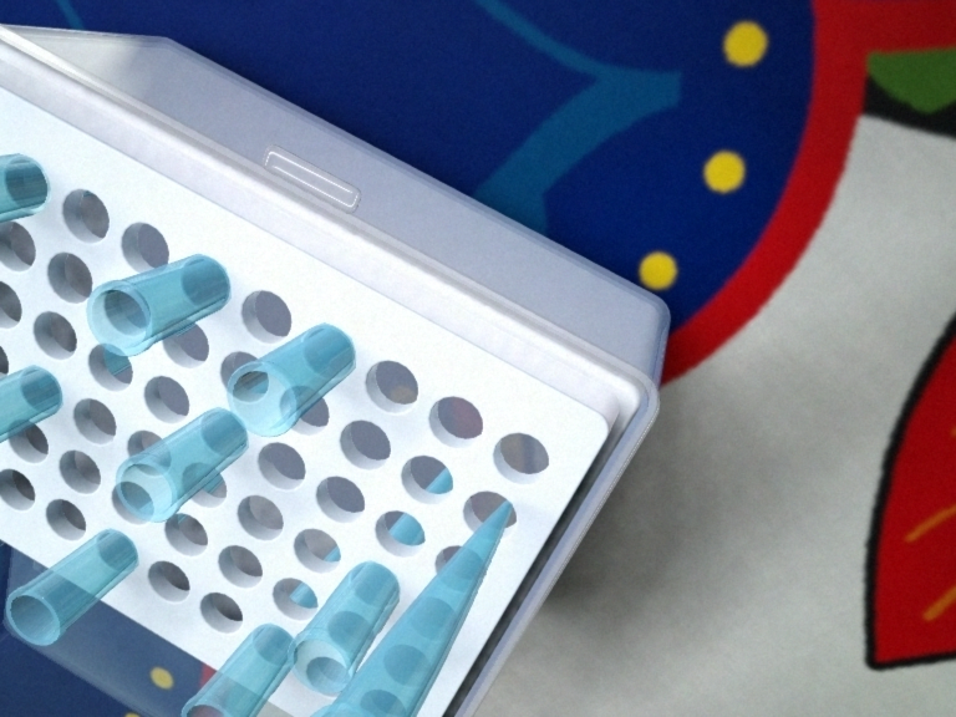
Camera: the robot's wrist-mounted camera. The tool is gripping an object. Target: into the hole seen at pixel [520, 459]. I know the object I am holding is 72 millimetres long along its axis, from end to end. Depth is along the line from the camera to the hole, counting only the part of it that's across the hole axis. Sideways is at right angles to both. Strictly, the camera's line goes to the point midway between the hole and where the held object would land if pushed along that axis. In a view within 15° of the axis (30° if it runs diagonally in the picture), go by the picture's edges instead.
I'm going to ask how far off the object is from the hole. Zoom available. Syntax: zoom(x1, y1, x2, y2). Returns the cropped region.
zoom(370, 390, 650, 670)
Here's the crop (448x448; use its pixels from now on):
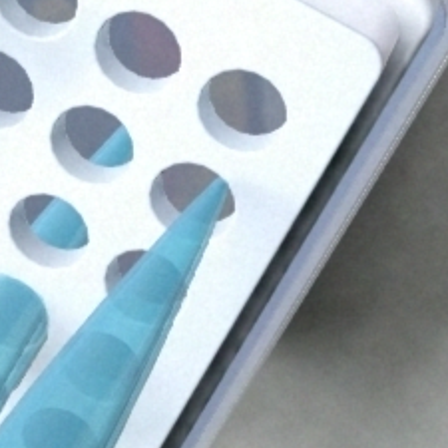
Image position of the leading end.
(221, 185)
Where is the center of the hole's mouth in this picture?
(241, 112)
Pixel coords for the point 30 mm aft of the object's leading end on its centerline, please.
(108, 361)
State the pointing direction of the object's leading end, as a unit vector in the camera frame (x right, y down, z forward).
[0.29, -0.24, 0.93]
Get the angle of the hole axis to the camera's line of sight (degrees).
28 degrees
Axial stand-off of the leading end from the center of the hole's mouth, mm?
2.4 mm
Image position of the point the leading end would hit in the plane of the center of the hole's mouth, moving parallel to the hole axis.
(227, 172)
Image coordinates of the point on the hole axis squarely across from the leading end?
(235, 124)
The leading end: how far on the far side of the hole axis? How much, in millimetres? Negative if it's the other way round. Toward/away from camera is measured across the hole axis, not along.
6.0
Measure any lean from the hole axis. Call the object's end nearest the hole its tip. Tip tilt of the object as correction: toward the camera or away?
As correction, the tip should be tilted 3° toward the camera.
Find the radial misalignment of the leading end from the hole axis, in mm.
6.2 mm
